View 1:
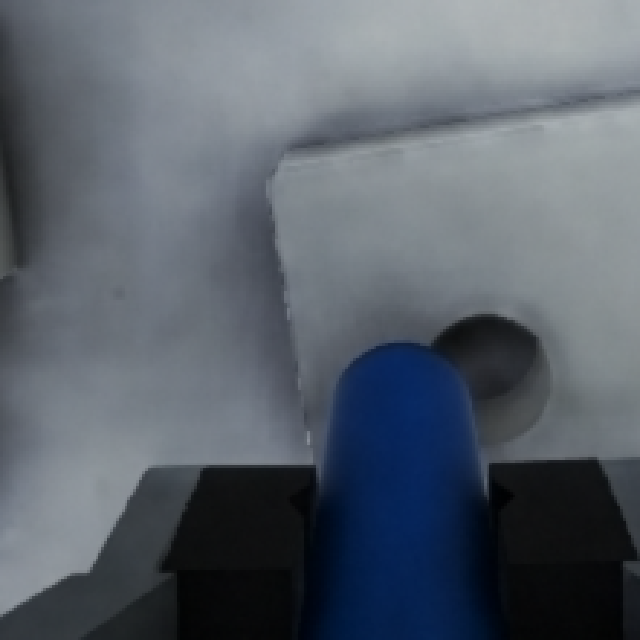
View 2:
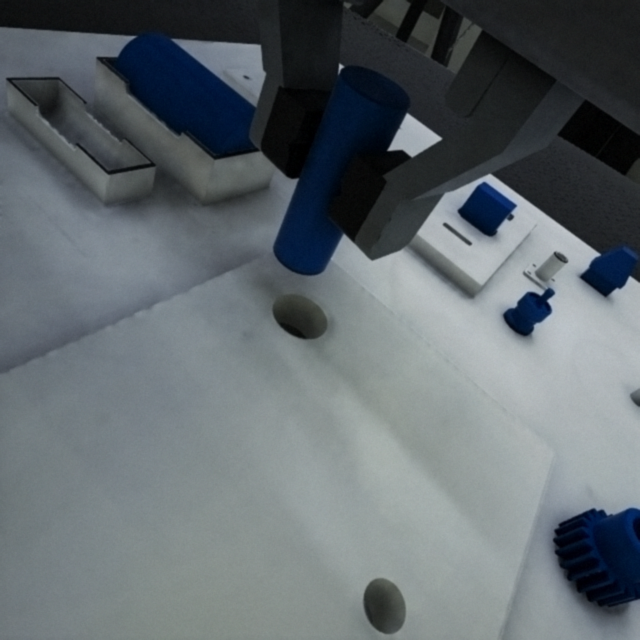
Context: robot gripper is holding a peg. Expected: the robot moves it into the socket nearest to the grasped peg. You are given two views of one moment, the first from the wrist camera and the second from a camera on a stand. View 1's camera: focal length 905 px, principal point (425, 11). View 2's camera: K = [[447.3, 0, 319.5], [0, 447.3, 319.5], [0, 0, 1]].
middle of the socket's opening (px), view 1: (486, 380)
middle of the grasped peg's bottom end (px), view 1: (401, 408)
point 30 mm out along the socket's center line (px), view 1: (512, 514)
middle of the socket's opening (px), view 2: (300, 315)
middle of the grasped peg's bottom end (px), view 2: (300, 255)
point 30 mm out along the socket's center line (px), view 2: (345, 236)
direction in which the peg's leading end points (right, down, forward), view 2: [-0.35, 0.61, 0.71]
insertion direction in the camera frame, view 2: [-0.39, 0.64, 0.66]
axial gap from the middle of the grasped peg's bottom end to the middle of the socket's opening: 13 mm
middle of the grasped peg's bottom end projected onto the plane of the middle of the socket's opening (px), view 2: (284, 287)
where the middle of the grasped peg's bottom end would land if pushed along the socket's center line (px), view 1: (402, 362)
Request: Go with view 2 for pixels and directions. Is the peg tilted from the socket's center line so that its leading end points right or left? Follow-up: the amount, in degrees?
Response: right, 1°
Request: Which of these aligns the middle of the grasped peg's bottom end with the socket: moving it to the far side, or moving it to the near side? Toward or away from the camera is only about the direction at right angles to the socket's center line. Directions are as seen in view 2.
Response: near side
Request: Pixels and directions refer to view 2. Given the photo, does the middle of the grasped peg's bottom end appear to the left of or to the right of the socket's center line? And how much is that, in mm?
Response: left, 8 mm
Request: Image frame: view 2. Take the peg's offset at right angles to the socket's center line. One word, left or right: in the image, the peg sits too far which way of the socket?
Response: left
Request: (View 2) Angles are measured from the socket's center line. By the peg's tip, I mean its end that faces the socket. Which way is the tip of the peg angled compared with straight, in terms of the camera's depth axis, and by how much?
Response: Away from the camera, 4°
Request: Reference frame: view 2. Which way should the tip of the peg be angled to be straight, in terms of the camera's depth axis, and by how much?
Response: Toward the camera, 4°
